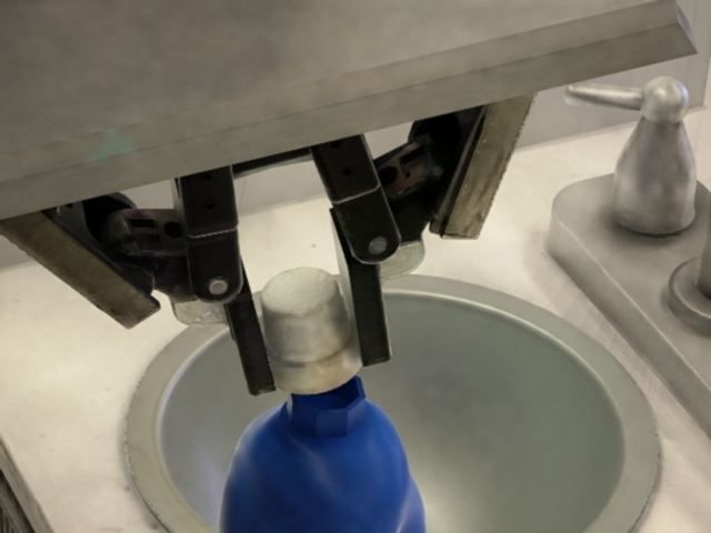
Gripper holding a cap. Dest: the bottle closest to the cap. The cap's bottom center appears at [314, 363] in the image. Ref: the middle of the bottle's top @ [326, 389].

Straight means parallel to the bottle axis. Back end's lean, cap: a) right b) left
b
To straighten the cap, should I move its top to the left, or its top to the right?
Top to the right
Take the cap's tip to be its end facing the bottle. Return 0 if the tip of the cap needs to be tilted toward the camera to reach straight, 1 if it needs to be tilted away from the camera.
0
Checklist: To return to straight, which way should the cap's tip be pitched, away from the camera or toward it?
The tip should be pitched 1.7° toward the camera.
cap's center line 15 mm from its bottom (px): [304, 316]
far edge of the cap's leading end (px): [316, 331]
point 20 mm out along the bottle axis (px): [329, 325]
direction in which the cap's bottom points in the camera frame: [0.15, 0.78, 0.60]
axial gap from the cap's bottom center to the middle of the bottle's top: 8.1 mm
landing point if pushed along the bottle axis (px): [313, 388]
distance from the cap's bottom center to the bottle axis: 3.2 mm
